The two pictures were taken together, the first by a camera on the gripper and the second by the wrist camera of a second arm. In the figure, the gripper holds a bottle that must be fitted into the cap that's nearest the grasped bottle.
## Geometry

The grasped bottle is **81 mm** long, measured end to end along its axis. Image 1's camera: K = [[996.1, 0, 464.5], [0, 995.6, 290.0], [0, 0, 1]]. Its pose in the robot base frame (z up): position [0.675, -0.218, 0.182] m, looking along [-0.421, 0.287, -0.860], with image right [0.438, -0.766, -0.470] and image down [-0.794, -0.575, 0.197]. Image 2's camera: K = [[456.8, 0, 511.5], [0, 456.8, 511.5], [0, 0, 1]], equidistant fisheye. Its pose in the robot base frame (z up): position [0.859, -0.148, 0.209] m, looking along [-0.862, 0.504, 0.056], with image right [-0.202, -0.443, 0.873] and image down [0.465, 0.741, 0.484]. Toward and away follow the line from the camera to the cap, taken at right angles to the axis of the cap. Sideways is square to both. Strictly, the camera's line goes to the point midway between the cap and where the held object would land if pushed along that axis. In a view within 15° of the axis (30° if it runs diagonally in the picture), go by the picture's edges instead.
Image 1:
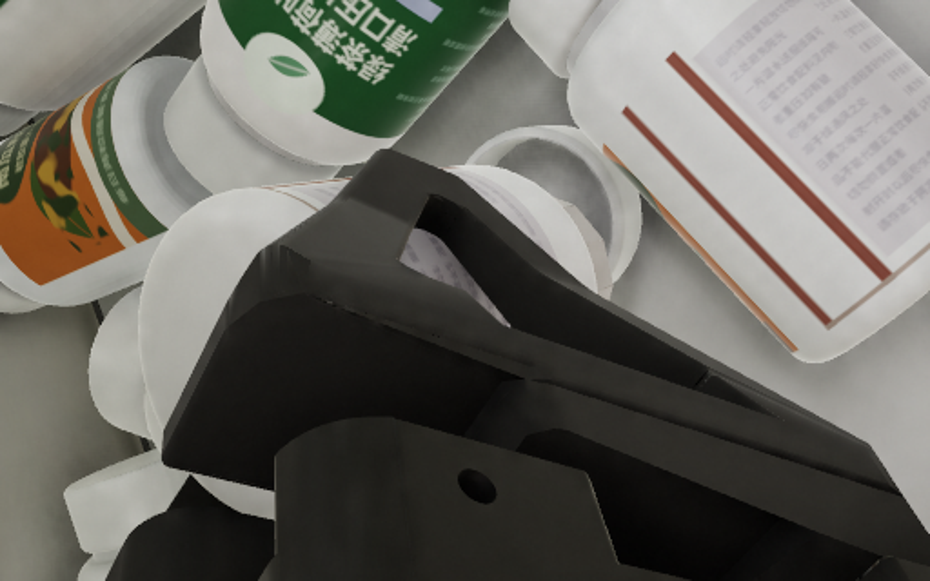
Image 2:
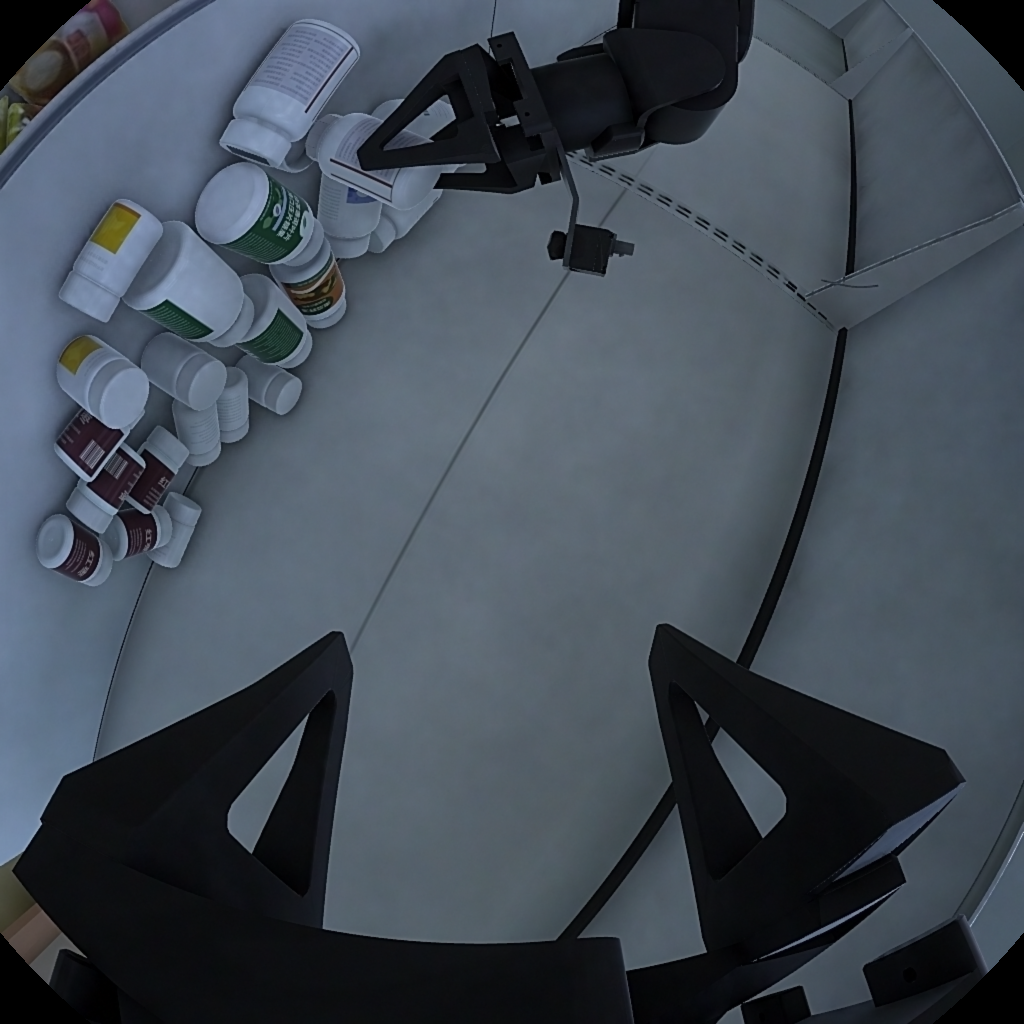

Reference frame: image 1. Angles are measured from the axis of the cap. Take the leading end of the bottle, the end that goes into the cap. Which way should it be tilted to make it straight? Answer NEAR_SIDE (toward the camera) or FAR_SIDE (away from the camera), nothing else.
FAR_SIDE

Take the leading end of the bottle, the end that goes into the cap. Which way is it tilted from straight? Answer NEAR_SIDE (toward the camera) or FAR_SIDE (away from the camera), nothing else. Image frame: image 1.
NEAR_SIDE

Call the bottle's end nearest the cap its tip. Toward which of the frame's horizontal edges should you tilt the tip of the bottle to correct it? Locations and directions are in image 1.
Toward the top edge

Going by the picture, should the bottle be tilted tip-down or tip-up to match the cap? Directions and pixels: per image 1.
tip-up
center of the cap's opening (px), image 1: (530, 223)
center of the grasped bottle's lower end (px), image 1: (535, 276)
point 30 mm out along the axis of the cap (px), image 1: (462, 246)
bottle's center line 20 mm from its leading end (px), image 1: (481, 292)
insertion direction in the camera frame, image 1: [0.47, -0.20, 0.86]
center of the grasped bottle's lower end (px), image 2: (324, 136)
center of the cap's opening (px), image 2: (303, 145)
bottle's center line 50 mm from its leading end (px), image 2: (383, 160)
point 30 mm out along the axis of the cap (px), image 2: (338, 154)
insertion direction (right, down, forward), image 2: [-0.87, -0.48, -0.06]
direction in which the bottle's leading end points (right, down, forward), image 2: [-0.83, -0.54, -0.13]
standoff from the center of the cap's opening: 9 mm
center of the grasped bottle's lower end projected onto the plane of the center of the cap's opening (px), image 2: (313, 134)
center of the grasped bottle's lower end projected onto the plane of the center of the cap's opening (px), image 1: (553, 268)
